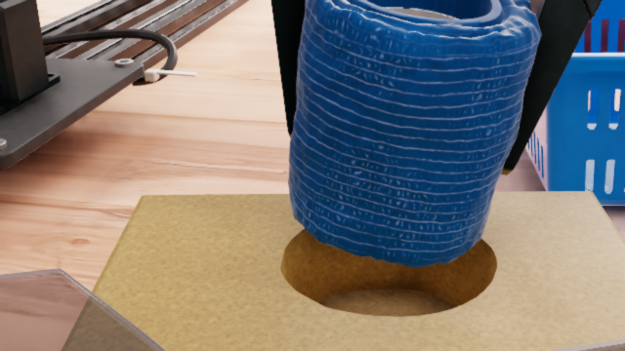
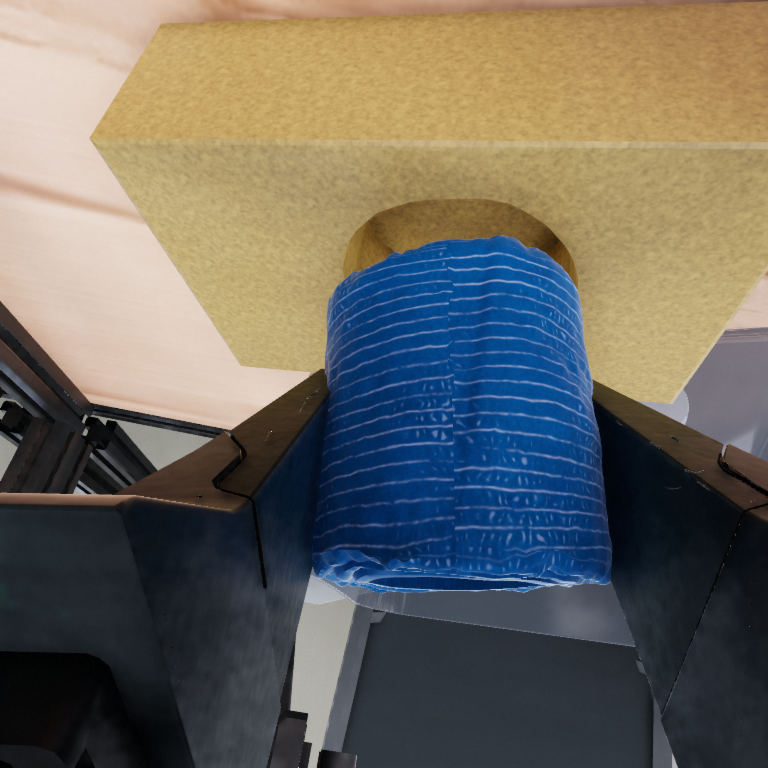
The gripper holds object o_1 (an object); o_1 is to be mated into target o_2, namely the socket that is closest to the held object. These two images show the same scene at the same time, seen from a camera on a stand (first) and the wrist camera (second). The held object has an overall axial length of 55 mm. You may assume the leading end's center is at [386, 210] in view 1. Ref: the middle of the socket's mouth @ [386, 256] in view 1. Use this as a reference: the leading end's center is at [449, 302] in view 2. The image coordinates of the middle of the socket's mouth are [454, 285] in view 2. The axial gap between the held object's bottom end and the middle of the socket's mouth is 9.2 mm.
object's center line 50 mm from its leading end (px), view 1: [420, 14]
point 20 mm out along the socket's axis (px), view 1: [387, 181]
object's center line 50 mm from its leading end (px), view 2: [455, 557]
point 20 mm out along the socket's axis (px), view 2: [443, 362]
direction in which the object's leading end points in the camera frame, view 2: [0.03, -0.92, 0.39]
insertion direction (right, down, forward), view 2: [0.17, -0.87, 0.47]
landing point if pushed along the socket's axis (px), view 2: [454, 267]
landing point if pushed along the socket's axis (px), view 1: [385, 244]
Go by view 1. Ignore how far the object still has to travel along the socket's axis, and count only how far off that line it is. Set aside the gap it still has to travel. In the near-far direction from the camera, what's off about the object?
It's too far from the camera.
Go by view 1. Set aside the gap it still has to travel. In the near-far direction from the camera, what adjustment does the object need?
Move it nearer the camera.
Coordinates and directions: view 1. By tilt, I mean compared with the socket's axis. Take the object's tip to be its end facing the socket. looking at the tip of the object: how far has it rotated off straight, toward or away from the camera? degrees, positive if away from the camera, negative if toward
+6°
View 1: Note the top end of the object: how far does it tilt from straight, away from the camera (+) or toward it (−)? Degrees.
-6°
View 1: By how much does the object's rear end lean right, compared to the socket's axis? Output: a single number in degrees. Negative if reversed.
8
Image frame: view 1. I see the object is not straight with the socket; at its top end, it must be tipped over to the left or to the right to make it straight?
It must be tipped to the left.
